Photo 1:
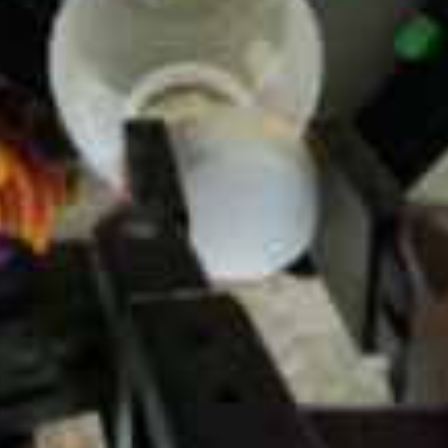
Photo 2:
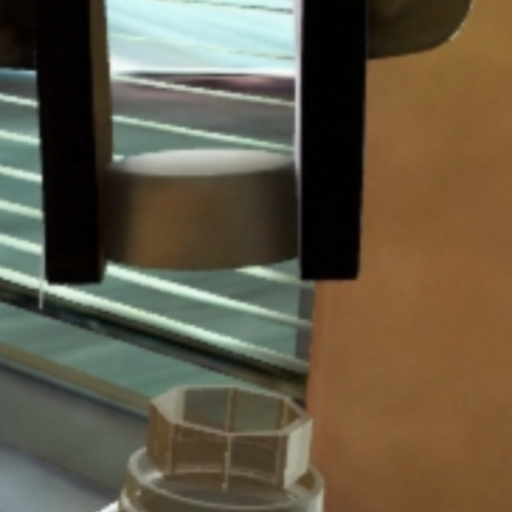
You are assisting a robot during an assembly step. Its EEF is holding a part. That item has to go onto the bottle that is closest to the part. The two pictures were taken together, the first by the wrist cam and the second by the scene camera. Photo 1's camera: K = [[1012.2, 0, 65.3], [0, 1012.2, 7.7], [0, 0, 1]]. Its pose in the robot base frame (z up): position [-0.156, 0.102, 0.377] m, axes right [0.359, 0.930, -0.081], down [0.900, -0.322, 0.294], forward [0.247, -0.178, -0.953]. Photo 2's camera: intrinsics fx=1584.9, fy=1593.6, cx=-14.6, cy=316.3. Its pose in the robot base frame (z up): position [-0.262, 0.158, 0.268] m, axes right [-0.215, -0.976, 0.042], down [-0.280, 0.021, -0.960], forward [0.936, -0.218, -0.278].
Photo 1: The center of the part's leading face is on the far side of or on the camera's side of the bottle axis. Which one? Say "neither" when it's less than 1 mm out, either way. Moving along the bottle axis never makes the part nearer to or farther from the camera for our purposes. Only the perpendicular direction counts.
camera's side
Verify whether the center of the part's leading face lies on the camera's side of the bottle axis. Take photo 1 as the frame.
yes
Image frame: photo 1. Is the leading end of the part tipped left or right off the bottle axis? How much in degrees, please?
left, 5°
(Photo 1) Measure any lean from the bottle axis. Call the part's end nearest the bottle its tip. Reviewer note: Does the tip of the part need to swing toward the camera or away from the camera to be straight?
The tip needs to swing 3° away from the camera.
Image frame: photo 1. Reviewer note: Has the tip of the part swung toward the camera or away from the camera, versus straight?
The tip has swung 3° toward the camera.
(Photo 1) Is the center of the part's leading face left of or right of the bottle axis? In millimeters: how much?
right, 6 mm
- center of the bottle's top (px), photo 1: (191, 158)
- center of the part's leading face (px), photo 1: (231, 179)
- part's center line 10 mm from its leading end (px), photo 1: (241, 210)
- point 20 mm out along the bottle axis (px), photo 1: (196, 209)
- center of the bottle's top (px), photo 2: (230, 409)
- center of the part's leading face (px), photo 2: (203, 248)
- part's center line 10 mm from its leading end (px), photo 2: (202, 169)
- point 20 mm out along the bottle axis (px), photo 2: (243, 263)
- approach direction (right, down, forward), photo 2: [-0.04, 0.96, 0.28]
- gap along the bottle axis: 23 mm
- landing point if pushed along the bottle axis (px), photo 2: (189, 424)
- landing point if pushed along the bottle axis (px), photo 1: (221, 123)
